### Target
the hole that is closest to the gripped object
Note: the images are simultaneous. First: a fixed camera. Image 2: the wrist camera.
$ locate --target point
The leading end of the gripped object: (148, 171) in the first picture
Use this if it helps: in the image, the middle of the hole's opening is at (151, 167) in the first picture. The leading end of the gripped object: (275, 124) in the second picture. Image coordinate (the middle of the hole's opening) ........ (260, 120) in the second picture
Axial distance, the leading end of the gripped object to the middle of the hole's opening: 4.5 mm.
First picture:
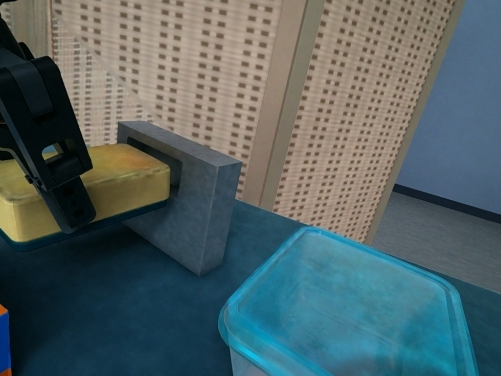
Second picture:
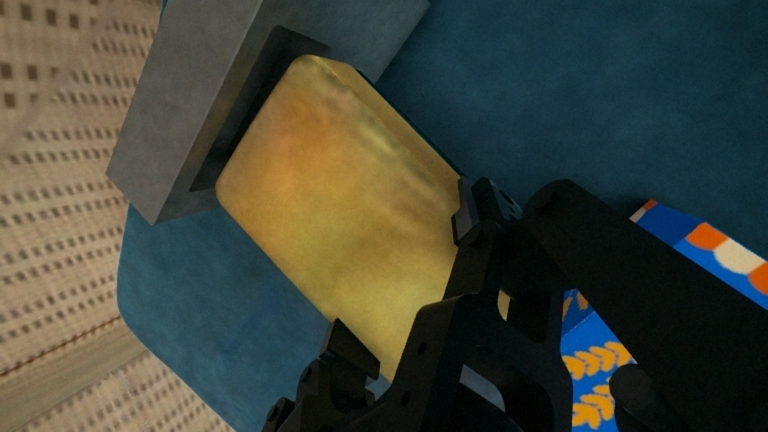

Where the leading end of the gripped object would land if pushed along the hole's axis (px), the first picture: (152, 171)
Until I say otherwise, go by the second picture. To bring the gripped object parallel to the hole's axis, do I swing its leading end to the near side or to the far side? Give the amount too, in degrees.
Far side, 4.5°
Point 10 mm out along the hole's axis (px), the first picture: (141, 168)
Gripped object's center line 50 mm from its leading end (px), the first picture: (89, 184)
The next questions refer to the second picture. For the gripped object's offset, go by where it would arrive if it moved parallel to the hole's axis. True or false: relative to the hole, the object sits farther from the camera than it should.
True
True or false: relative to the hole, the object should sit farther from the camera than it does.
False
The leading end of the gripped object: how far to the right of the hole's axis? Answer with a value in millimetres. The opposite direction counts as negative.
3.0
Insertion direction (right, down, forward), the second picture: [-0.70, -0.70, 0.12]
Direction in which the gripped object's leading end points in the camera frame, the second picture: [-0.69, -0.72, 0.04]
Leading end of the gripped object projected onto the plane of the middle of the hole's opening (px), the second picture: (268, 116)
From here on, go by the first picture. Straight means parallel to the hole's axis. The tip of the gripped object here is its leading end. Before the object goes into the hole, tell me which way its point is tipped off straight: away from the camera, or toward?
Toward
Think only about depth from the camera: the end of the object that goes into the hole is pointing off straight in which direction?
Toward the camera
